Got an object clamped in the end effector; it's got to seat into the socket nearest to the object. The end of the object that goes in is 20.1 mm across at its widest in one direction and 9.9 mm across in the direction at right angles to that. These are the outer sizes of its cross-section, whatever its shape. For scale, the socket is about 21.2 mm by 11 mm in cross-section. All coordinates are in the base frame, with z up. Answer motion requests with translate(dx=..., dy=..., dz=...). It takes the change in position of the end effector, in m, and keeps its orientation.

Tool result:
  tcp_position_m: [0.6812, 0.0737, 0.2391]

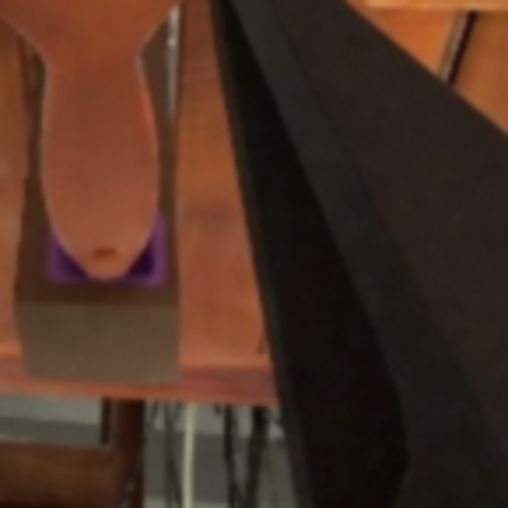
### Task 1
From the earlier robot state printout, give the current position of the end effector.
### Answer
[0.6812, 0.0737, 0.2391]
